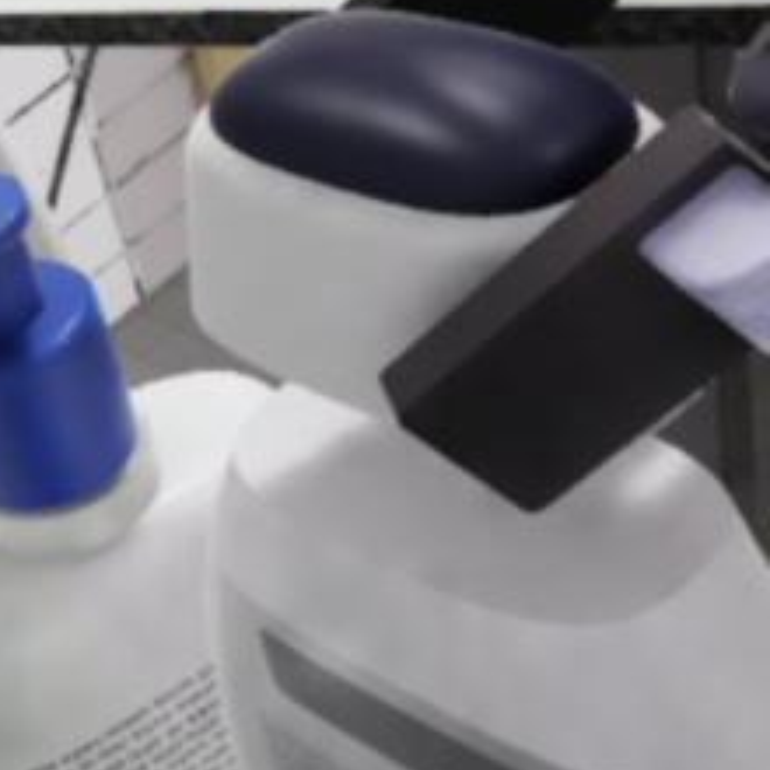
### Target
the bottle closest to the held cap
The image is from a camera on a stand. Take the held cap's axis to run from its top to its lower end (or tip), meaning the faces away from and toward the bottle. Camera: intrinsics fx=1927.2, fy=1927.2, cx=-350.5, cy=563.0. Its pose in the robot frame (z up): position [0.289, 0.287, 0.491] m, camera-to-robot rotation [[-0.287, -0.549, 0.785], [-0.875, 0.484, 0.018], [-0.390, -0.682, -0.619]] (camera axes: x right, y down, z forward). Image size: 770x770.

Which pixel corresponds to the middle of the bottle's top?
[463, 476]
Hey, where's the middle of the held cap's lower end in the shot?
[436, 319]
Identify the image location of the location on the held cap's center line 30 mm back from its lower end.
[405, 87]
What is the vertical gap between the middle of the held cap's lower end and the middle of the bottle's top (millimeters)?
26.4 mm
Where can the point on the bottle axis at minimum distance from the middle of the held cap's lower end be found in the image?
[433, 308]
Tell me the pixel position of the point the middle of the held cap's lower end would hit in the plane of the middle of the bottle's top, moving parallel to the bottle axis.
[466, 487]
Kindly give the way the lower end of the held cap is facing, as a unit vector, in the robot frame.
[-0.01, 0.04, -1.00]
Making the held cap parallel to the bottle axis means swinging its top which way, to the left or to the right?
Left
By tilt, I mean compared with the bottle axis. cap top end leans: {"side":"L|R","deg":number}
{"side":"R","deg":2}
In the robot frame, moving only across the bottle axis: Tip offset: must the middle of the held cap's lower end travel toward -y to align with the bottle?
Yes
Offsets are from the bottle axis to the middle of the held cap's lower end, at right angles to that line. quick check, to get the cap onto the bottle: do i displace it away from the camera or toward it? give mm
away from the camera, 2.0 mm
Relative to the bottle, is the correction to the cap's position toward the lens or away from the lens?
Away from the lens
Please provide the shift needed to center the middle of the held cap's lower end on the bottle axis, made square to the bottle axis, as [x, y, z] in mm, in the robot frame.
[1.8, -0.9, 0.0]
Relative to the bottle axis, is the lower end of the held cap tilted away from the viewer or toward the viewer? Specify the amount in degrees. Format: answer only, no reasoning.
Toward, 2 degrees
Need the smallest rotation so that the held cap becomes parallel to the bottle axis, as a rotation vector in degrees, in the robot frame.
[-3, 0, 0]
